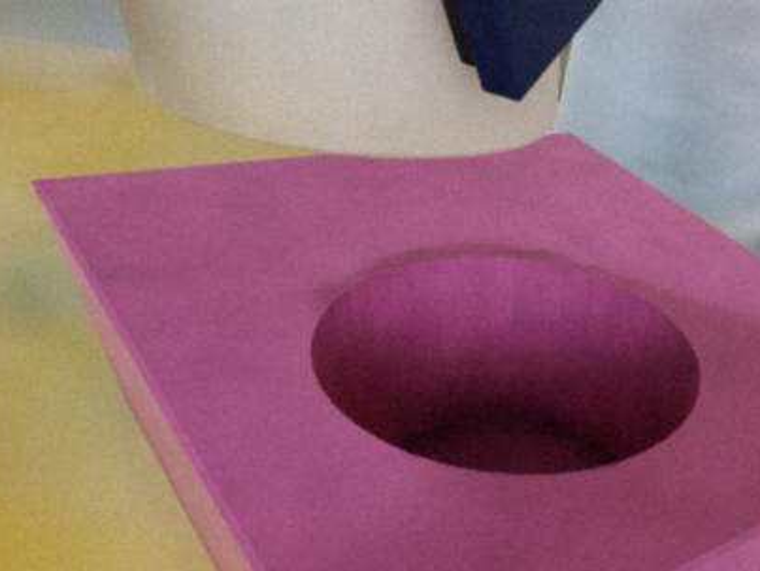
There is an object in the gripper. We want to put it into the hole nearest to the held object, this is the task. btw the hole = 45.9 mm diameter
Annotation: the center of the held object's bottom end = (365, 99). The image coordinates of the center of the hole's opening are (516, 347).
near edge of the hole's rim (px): (534, 474)
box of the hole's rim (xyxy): [311, 256, 701, 474]
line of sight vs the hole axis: 58°
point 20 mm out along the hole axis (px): (523, 176)
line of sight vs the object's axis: 77°
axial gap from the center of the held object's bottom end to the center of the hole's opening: 2.0 cm
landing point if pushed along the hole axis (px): (383, 273)
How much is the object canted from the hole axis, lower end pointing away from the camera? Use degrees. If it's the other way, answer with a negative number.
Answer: -4
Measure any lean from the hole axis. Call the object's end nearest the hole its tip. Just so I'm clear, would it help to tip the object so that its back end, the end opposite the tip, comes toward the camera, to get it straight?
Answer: Yes
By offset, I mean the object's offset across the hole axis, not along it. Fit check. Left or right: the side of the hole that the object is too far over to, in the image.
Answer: Left
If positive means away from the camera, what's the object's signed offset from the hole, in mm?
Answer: +16 mm
